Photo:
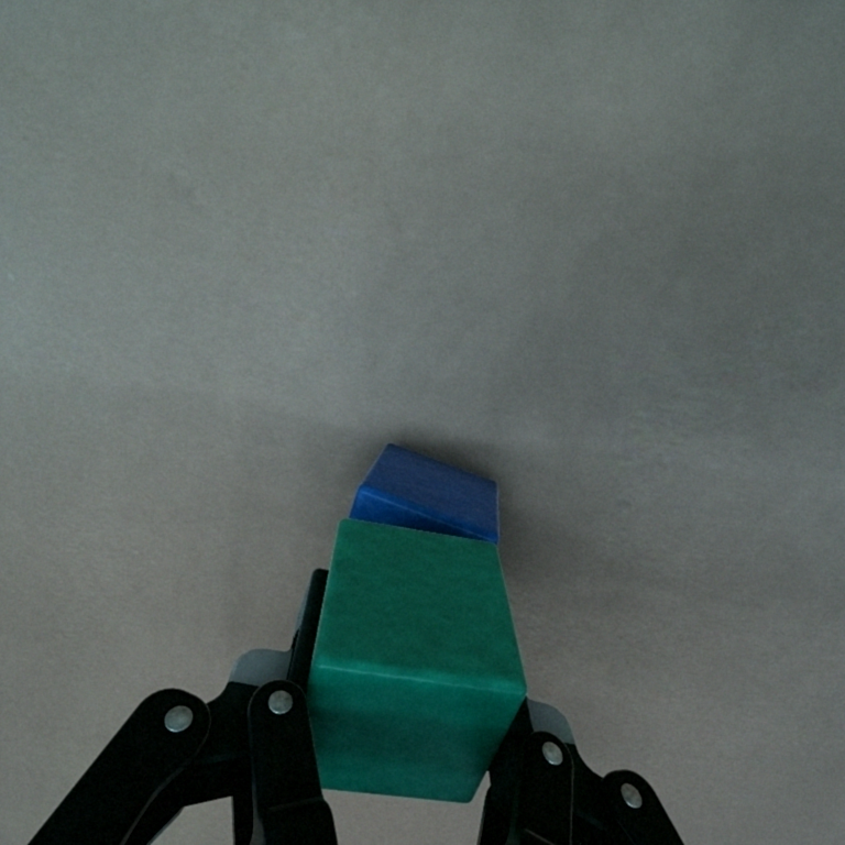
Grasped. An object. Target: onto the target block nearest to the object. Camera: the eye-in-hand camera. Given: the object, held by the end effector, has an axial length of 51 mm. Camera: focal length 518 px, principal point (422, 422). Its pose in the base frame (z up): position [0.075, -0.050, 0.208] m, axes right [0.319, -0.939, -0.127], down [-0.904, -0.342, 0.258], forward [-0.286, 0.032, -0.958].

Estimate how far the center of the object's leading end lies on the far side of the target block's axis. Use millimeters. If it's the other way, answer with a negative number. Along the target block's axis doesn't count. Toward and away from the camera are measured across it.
-0.5

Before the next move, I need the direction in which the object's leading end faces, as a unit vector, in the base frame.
[0.17, 0.21, -0.96]

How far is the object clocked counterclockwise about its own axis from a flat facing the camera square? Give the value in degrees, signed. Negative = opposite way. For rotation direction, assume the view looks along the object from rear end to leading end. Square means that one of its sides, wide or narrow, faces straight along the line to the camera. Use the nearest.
-12

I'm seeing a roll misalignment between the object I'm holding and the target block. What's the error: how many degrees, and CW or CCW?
5° CCW

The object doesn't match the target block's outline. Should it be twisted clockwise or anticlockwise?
clockwise

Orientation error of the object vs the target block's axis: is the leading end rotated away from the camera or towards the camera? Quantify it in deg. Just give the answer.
Towards, 11°

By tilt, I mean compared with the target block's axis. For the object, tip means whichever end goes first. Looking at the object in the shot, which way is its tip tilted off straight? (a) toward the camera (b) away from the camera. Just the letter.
a

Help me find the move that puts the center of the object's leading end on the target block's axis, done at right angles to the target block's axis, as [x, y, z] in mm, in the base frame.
[-0.5, 0.3, 0.0]

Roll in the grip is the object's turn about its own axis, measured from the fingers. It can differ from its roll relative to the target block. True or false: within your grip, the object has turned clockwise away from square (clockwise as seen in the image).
False

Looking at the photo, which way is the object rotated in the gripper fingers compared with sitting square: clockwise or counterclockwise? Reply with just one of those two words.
counterclockwise

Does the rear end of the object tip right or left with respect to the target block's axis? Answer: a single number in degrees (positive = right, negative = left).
+11

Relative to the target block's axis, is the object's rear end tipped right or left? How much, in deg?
Right, 11°

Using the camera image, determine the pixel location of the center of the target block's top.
(406, 571)

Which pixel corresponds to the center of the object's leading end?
(403, 585)

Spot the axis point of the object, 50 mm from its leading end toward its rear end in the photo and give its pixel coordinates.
(401, 741)

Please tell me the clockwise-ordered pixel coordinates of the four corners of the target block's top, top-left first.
(358, 485), (500, 538), (451, 652), (320, 602)

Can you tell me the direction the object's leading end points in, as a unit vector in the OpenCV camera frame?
[-0.02, -0.47, 0.88]

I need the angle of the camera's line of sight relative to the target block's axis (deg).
32°

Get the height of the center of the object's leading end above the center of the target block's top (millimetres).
9.1 mm

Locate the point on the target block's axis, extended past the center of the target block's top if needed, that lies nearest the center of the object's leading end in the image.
(402, 586)

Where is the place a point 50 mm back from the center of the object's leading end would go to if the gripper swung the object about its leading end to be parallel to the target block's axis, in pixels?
(369, 705)

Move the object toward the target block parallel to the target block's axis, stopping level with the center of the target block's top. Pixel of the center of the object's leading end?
(408, 570)

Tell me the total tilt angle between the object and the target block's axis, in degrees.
16°
